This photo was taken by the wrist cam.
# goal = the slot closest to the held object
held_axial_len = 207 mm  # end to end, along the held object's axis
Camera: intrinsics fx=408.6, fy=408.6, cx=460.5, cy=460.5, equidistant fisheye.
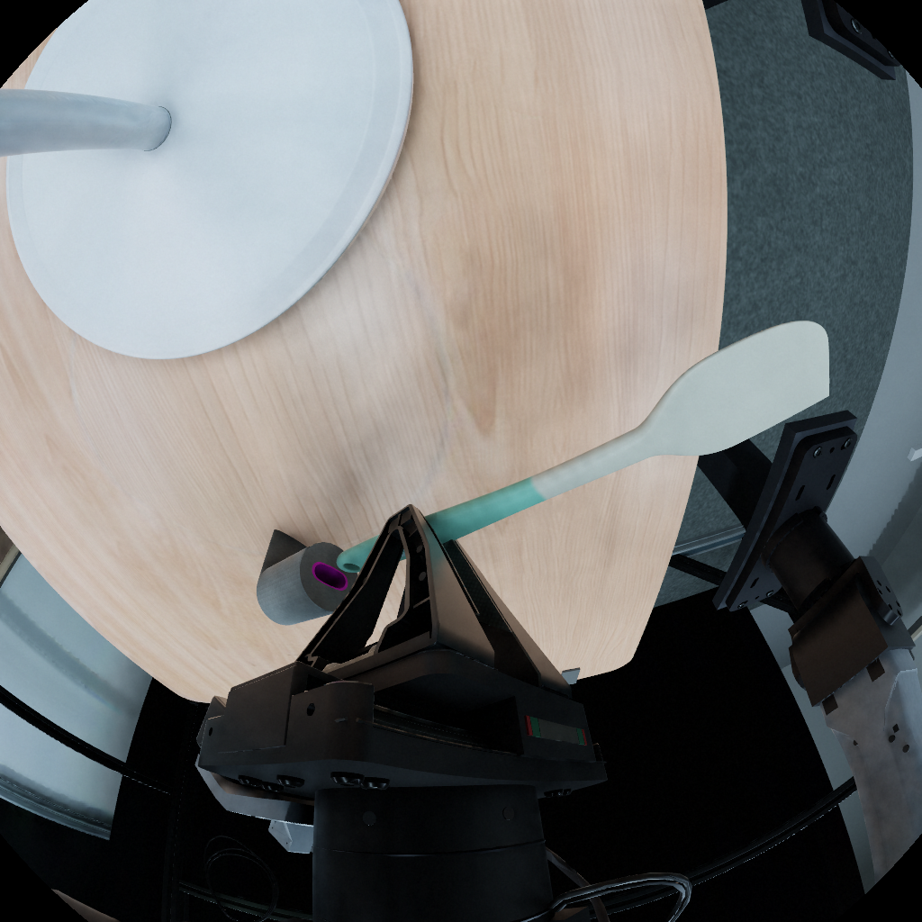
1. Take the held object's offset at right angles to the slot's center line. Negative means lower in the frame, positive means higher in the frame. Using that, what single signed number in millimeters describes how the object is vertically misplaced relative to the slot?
+2.5 mm

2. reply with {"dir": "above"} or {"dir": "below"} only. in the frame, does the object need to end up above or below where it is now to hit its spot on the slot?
{"dir": "below"}

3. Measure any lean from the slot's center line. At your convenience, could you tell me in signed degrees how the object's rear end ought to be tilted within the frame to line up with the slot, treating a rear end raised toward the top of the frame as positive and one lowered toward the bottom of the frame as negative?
+2°

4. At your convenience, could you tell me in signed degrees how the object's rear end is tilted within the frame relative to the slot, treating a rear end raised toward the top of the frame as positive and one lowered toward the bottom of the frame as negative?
-2°

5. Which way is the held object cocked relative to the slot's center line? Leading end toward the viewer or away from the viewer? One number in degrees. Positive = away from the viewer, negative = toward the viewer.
0

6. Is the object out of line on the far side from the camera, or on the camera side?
On the far side from the camera, 2.6 mm.

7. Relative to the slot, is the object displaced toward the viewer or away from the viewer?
Away from the viewer

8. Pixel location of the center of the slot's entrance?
[330, 576]

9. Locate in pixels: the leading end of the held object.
[341, 565]

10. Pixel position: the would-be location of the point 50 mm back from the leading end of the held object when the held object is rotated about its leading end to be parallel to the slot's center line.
[416, 533]

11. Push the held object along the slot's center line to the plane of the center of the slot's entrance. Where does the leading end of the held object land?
[332, 570]
